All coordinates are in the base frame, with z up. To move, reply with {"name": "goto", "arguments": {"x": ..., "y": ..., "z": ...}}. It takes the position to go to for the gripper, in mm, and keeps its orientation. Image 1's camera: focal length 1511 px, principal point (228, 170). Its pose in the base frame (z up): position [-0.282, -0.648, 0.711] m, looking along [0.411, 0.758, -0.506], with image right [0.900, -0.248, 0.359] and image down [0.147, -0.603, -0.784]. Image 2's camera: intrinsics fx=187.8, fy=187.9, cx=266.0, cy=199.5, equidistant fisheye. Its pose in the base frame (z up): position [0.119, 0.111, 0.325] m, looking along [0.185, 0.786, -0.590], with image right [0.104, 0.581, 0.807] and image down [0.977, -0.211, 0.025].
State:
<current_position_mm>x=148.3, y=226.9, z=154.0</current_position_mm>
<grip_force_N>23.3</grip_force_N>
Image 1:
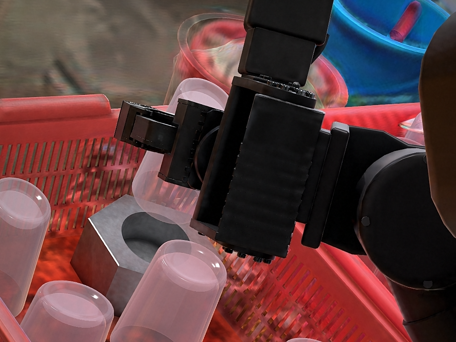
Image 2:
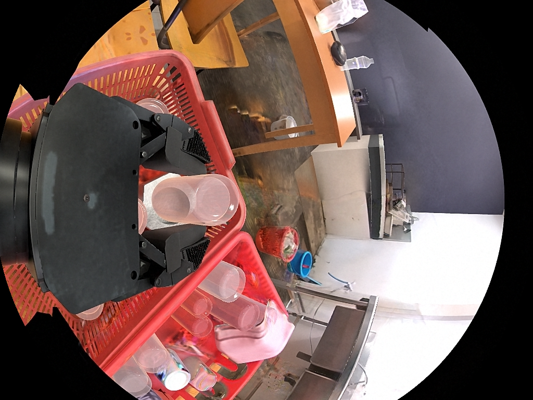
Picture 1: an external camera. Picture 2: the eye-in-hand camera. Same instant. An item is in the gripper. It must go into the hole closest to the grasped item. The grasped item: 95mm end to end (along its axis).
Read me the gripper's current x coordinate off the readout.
148.3 mm
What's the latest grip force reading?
23.3 N
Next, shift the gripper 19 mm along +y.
{"name": "goto", "arguments": {"x": 148.3, "y": 245.9, "z": 154.0}}
